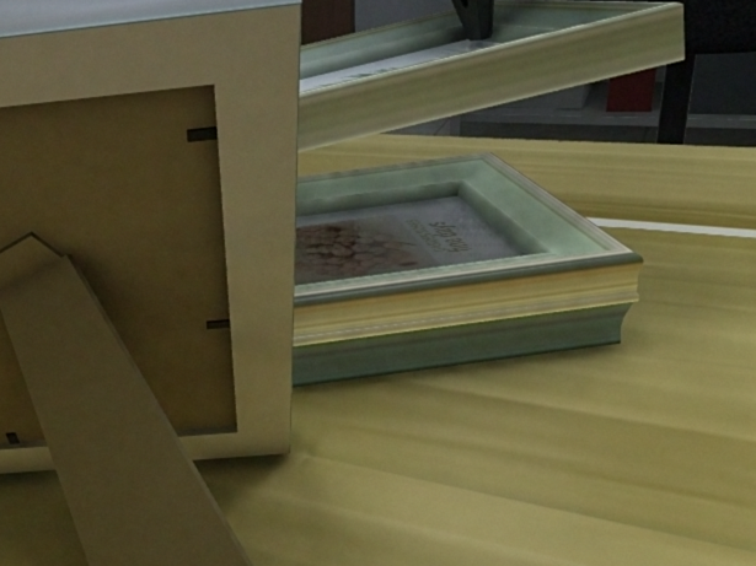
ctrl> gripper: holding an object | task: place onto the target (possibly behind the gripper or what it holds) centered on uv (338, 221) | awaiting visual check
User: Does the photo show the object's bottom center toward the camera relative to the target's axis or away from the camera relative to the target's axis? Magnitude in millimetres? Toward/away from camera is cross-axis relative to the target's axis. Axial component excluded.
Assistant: away, 1.5 mm
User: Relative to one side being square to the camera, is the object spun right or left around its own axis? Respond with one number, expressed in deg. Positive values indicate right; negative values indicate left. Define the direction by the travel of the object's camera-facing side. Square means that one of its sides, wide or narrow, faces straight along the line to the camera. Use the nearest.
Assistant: +15.5
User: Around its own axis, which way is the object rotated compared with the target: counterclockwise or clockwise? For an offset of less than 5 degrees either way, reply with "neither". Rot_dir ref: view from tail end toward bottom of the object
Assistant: neither
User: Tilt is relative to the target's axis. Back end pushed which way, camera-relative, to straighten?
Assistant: Toward the camera.
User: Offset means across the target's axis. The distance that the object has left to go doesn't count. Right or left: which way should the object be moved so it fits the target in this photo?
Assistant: left
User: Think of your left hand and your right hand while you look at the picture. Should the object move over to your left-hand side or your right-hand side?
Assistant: It should move over to the left-hand side.
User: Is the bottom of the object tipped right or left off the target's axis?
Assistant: right
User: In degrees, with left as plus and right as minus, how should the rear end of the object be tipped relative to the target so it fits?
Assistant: -7.1°
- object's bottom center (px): (351, 102)
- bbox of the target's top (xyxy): [115, 149, 640, 318]
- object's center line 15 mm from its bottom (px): (345, 66)
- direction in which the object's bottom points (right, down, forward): [0.22, 0.91, 0.34]
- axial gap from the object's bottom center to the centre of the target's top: 51.7 mm
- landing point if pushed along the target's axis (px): (352, 220)
